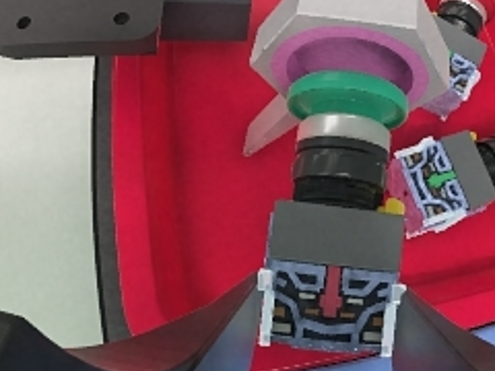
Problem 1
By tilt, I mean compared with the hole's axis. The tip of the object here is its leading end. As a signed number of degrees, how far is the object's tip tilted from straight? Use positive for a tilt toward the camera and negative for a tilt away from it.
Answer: +8°

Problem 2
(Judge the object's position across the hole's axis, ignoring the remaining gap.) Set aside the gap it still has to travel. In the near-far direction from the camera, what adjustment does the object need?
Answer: Move it nearer the camera.

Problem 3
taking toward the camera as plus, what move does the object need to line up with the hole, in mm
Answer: +3.3 mm
